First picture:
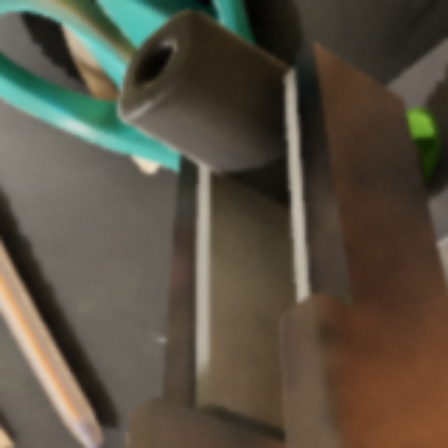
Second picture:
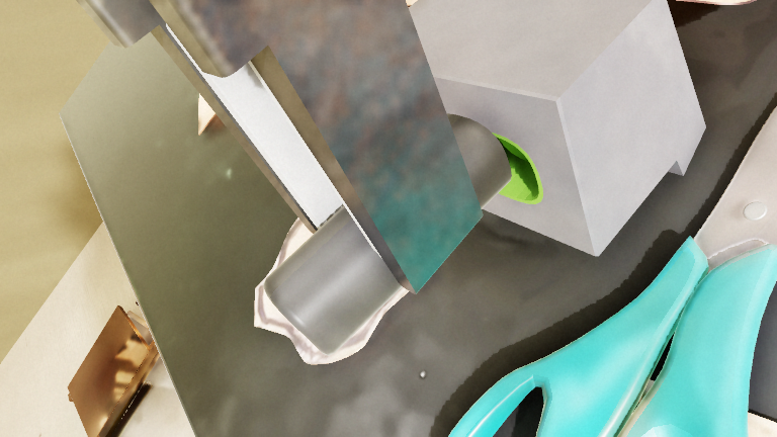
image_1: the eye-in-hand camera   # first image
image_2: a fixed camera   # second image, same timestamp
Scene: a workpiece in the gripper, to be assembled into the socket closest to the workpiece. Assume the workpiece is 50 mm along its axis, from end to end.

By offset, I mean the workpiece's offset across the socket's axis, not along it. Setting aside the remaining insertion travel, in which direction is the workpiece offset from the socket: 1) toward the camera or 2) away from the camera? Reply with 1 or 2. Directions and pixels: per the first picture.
1

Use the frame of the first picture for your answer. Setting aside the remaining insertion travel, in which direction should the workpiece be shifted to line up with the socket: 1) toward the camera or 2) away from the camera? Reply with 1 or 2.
2

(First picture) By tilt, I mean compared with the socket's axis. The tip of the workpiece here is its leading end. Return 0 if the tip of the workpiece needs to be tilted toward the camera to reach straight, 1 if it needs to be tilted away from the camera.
0

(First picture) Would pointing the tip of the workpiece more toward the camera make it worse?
No

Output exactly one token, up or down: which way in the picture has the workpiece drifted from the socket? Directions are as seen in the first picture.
down

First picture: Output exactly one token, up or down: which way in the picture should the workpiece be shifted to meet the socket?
up

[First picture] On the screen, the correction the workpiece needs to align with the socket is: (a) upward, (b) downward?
(a) upward
